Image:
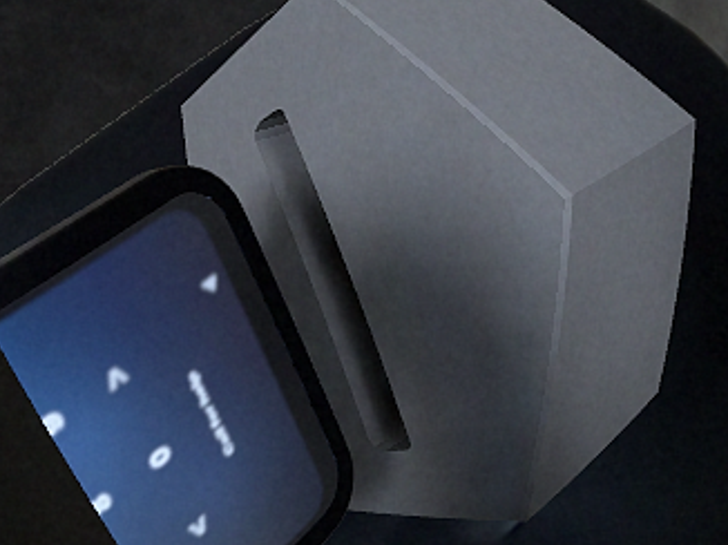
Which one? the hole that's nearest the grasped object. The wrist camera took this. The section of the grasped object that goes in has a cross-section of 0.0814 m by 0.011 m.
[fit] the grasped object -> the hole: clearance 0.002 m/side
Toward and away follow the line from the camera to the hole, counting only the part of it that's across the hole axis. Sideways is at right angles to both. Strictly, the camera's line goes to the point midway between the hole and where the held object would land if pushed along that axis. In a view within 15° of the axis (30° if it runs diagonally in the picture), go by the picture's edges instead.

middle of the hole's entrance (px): [332, 284]

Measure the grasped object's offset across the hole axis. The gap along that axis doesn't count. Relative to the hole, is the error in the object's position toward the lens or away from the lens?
Toward the lens

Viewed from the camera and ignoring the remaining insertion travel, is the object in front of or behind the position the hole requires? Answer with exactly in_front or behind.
in_front

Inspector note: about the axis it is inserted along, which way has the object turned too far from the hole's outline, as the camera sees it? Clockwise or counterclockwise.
clockwise

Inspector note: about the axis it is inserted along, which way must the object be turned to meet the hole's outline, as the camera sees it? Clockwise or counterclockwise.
counterclockwise
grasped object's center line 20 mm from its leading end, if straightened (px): [198, 373]
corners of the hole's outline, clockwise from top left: [250, 129], [281, 105], [413, 450], [372, 451]

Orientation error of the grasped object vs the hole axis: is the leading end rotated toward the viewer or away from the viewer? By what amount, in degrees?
1.9° away

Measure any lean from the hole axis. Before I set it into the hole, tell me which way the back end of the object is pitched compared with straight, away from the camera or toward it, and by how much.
Toward the camera by 1.9°
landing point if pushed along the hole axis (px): [395, 283]
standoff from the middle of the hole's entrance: 29.8 mm

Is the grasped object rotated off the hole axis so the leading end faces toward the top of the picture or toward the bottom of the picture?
up

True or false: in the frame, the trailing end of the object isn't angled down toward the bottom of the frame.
False
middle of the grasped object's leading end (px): [287, 335]
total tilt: 15.0°
